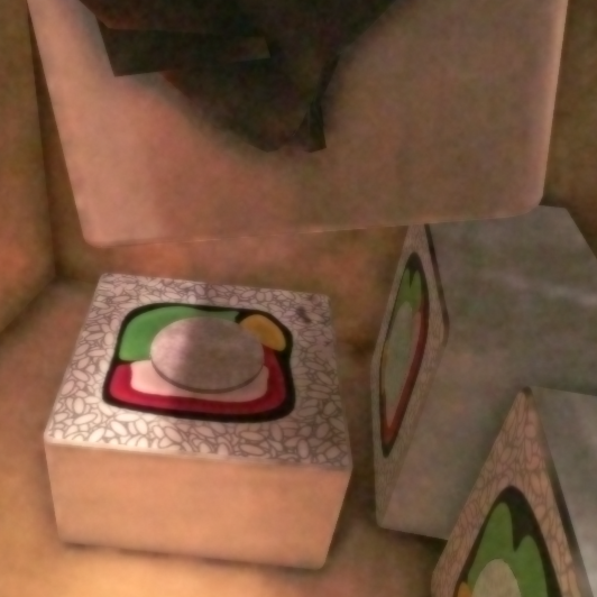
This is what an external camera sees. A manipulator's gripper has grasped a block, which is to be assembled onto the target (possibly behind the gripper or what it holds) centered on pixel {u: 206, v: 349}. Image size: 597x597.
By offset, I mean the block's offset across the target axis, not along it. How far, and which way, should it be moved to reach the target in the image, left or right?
9.2 mm left

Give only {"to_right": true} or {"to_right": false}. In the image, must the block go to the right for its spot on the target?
{"to_right": false}

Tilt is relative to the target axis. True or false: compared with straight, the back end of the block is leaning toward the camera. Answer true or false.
false

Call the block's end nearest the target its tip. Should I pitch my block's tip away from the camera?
Yes.

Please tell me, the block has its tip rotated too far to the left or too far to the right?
Too far to the right.

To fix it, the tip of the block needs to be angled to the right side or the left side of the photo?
It needs to be angled to the left side.

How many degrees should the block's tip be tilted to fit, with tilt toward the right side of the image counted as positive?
-12°

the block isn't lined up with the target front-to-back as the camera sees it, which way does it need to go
back, away from the camera
